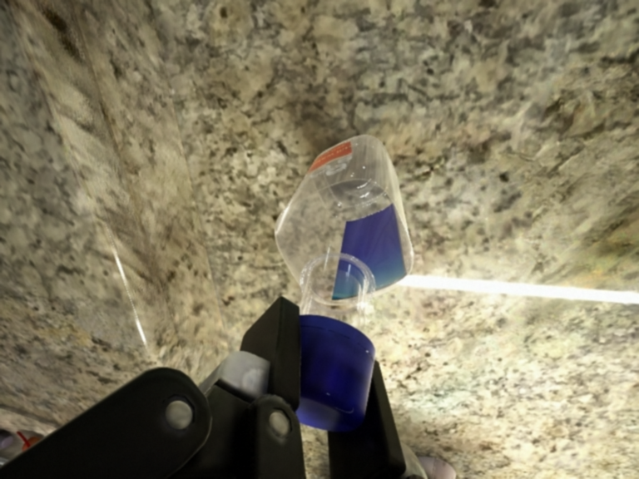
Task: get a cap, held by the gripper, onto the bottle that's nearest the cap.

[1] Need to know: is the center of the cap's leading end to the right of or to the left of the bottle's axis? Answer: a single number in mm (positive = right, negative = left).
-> 0
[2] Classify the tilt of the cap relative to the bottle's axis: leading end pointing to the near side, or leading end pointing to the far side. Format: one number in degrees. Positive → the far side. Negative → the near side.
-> -17
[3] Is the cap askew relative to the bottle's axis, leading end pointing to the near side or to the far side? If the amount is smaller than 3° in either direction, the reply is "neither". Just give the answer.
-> near side
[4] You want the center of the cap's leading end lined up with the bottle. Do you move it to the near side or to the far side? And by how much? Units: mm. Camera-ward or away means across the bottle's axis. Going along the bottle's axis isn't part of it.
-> far side, 4 mm
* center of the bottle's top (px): (330, 319)
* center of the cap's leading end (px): (327, 341)
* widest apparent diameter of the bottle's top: 69 px
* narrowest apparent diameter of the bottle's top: 51 px
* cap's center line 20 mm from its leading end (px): (309, 405)
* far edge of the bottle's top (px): (326, 343)
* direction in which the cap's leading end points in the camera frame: [0.27, -0.69, 0.68]
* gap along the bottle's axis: 15 mm
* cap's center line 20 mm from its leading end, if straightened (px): (318, 397)
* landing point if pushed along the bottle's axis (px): (332, 311)
